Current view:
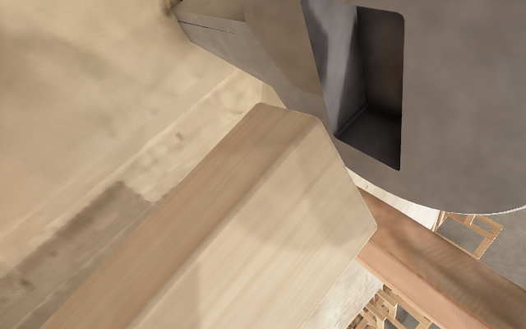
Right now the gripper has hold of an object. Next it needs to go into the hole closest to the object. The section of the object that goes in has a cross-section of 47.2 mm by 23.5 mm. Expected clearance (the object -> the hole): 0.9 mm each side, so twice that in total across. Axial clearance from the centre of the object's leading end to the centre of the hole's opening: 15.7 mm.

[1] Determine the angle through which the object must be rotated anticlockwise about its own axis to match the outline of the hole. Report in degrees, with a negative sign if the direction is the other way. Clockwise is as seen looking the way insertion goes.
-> -12.9

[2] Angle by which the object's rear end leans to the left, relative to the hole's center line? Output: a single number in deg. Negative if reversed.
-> -3.6

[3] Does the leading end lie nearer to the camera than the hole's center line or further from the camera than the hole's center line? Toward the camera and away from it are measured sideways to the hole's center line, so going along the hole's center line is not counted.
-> Further

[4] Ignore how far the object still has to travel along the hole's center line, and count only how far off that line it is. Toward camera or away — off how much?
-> 12.1 mm away from the camera.

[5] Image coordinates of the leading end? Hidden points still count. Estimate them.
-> [323, 167]

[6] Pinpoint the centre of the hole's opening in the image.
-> [356, 96]

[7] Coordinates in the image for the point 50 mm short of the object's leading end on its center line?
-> [199, 311]

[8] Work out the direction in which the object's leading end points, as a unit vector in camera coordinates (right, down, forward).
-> [0.66, -0.73, 0.19]

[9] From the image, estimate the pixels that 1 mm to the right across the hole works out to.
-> 3.9

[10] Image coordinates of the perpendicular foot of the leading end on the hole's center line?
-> [315, 137]
